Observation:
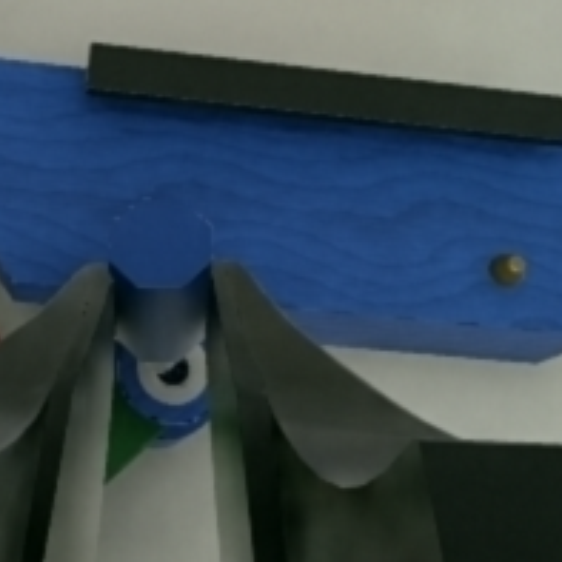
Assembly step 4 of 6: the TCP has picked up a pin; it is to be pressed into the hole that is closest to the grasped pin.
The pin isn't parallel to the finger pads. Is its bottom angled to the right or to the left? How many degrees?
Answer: 0°
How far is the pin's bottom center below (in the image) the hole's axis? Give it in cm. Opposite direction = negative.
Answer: 0.2
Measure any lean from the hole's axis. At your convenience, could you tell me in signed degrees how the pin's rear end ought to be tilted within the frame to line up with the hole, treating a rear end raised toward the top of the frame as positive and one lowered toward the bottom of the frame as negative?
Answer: -10°
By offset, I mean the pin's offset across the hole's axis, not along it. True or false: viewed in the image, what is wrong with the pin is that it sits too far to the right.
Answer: False
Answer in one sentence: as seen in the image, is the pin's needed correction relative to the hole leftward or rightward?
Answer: Its needed correction is rightward.
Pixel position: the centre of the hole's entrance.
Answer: (173, 367)
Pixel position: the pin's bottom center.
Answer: (160, 367)
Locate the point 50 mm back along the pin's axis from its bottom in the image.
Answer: (160, 249)
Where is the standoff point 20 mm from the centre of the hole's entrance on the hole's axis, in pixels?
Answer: (189, 347)
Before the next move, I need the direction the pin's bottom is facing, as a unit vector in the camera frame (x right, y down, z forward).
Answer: [0.03, 0.54, 0.84]
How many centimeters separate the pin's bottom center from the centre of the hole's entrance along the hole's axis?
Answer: Can't tell exactly from nearly end-on: roughly 0.7 to 2.7 cm. A side view would settle it.
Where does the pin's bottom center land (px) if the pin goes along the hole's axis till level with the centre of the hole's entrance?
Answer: (152, 378)
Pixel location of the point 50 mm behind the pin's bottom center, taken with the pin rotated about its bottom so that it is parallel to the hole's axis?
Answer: (208, 302)
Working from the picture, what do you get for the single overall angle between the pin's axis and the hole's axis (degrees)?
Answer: 13°
